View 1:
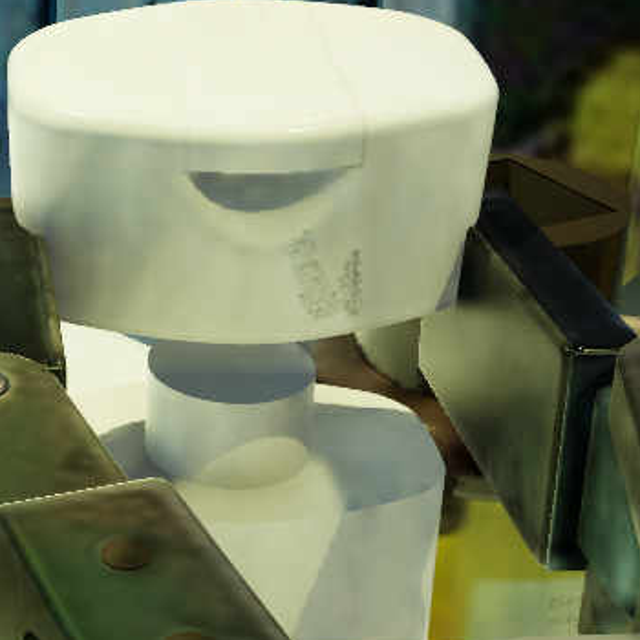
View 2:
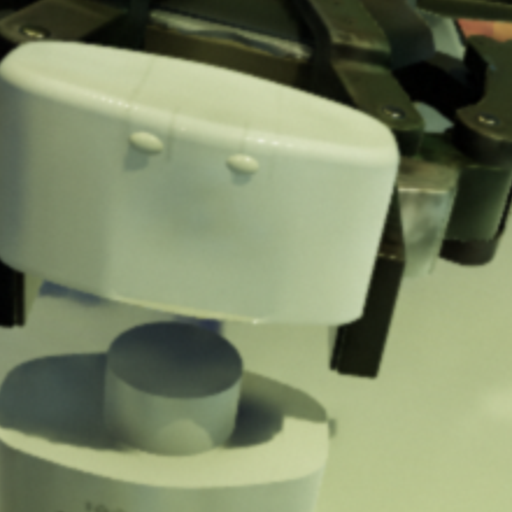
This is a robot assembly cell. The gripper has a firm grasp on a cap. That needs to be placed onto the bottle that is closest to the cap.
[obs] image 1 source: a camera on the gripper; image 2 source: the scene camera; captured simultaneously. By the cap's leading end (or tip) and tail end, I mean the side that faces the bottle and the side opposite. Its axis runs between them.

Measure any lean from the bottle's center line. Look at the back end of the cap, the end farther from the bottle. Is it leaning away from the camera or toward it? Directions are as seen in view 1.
Toward it
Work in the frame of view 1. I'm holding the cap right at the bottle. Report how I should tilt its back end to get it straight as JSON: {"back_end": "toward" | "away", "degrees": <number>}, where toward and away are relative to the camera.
{"back_end": "away", "degrees": 8}
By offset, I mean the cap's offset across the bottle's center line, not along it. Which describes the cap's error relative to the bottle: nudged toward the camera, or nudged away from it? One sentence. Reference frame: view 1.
It's nudged toward the camera.
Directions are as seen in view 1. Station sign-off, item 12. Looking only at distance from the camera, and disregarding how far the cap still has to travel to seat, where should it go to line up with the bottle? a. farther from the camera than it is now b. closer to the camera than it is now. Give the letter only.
a
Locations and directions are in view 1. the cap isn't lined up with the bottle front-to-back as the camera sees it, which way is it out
forward, toward the camera
